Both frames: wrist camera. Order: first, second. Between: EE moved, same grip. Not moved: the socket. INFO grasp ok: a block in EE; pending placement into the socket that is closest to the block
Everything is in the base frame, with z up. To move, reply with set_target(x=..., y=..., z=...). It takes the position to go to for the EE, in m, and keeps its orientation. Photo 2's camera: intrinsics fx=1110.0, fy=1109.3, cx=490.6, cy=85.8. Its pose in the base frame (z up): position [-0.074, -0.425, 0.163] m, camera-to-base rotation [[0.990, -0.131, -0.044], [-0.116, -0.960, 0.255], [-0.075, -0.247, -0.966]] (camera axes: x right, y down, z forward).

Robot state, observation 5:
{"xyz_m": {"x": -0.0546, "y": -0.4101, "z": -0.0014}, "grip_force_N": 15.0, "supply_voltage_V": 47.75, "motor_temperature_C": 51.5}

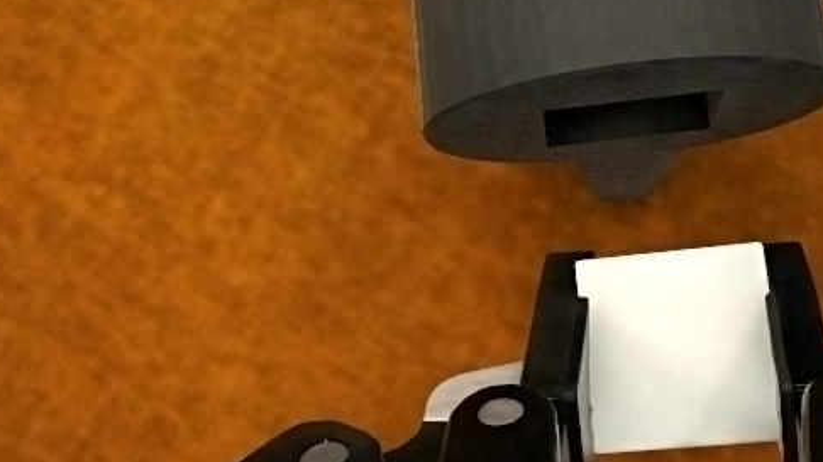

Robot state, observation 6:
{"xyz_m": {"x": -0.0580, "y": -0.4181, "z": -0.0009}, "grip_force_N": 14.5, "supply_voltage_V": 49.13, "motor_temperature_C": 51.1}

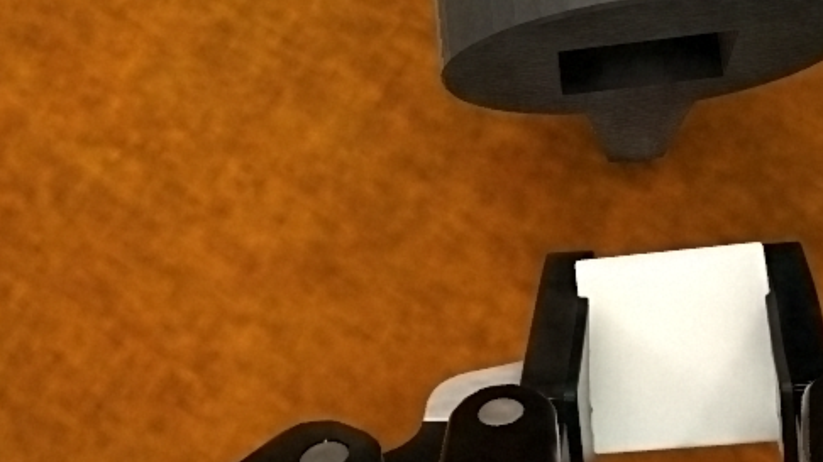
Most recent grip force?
14.5 N
